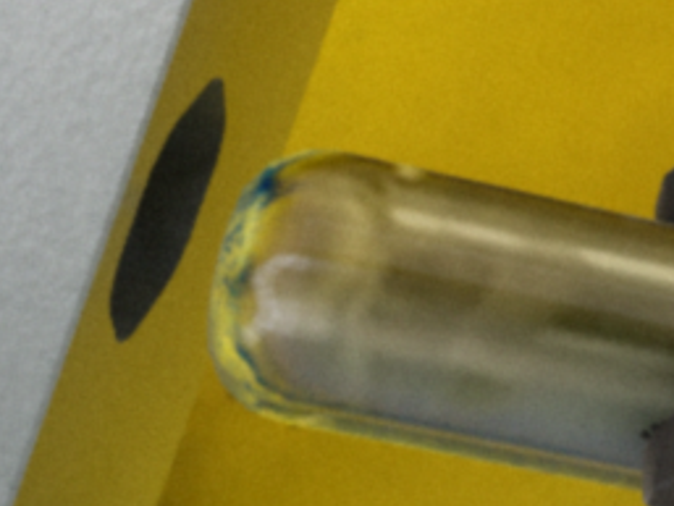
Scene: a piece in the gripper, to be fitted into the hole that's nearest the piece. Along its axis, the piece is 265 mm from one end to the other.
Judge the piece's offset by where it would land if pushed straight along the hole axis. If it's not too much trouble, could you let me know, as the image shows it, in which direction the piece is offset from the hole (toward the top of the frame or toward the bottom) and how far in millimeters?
Toward the bottom of the frame, 3.7 mm

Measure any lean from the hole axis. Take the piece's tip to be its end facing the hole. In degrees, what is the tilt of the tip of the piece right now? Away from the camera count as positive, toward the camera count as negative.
-6°

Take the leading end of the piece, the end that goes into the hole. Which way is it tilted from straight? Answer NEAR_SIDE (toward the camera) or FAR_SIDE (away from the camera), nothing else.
NEAR_SIDE

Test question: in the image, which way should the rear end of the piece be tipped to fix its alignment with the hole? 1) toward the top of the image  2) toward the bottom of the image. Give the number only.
2

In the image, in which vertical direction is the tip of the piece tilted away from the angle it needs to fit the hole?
Down

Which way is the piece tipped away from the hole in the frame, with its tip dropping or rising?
dropping

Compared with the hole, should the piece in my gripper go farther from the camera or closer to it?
It should go farther from the camera.

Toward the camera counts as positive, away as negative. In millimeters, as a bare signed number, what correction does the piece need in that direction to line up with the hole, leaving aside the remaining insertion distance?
-5.5

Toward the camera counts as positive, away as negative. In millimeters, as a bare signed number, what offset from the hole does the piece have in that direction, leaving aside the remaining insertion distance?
5.5
